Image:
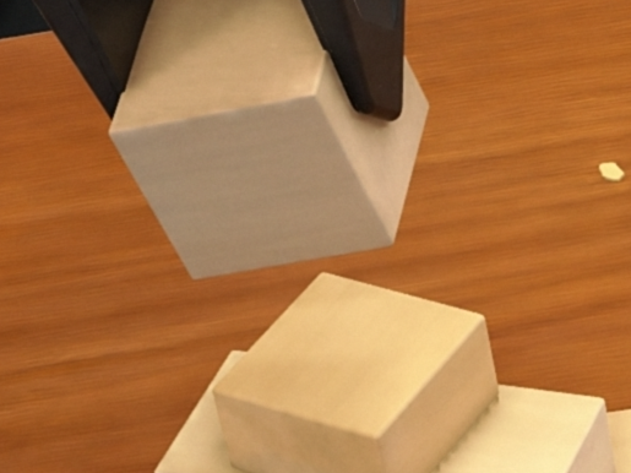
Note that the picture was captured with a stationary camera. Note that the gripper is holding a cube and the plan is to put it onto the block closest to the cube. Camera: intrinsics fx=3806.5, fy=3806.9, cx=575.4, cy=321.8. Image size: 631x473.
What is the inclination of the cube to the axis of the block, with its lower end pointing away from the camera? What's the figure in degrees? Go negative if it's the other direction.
+1
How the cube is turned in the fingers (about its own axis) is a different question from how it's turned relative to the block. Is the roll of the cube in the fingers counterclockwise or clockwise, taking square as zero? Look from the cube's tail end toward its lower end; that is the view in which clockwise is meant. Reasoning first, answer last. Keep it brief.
Across its lower end, its midline runs from [214, 210] to [413, 175]
Square in the fingers, that would run from [213, 212] to [414, 173]
So it's rolled about 2° clockwise
Answer: Clockwise
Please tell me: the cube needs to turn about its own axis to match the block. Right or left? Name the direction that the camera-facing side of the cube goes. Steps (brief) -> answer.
Across its lower end, its midline runs from [214, 210] to [413, 175]
Matched to the block, that would run from [228, 182] to [399, 204]
So it's rolled about 21° right
Answer: Left
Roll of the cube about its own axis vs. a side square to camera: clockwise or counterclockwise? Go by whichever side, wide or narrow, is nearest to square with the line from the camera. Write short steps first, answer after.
Across its lower end, its midline runs from [214, 210] to [413, 175]
Square to the camera, that would run from [215, 244] to [409, 141]
So it's rolled about 29° clockwise
Answer: Clockwise
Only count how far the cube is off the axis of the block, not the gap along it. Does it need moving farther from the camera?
Yes.
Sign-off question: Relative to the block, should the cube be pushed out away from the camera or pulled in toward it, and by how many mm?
Out away from the camera, 0.6 mm
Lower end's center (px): [312, 193]
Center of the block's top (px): [348, 350]
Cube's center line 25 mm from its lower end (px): [240, 58]
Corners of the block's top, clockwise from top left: [321, 268], [487, 312], [377, 438], [207, 389]
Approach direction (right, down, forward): [0.13, 0.78, 0.62]
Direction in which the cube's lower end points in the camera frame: [0.34, 0.69, 0.63]
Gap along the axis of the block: 28.5 mm
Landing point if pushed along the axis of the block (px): [348, 353]
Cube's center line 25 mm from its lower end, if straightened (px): [279, 43]
